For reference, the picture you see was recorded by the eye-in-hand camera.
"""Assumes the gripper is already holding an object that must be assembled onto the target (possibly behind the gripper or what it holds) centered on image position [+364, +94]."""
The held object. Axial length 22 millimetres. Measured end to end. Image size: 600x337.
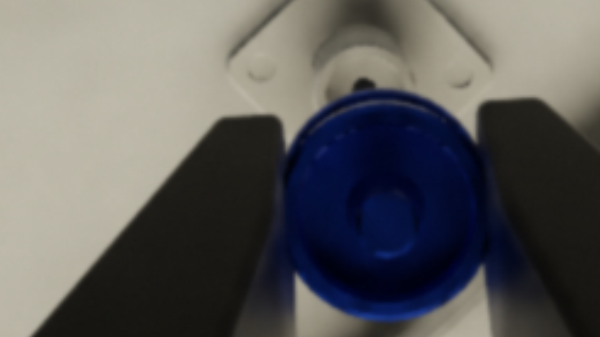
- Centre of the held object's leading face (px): (382, 190)
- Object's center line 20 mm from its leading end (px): (386, 222)
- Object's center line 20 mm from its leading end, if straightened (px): (396, 258)
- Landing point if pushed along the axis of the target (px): (375, 157)
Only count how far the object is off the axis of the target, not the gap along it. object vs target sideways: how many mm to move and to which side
1 mm, left
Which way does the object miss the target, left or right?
right
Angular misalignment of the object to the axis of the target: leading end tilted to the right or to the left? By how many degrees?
Right, 2°
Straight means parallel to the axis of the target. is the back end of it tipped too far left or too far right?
left
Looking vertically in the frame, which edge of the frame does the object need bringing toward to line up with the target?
The top edge
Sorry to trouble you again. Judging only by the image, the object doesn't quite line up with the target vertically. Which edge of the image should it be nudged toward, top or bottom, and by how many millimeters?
Top, 5 mm
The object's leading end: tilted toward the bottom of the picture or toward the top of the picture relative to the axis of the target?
Down
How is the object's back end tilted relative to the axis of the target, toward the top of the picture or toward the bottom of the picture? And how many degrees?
Up, 6°
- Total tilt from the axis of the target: 6°
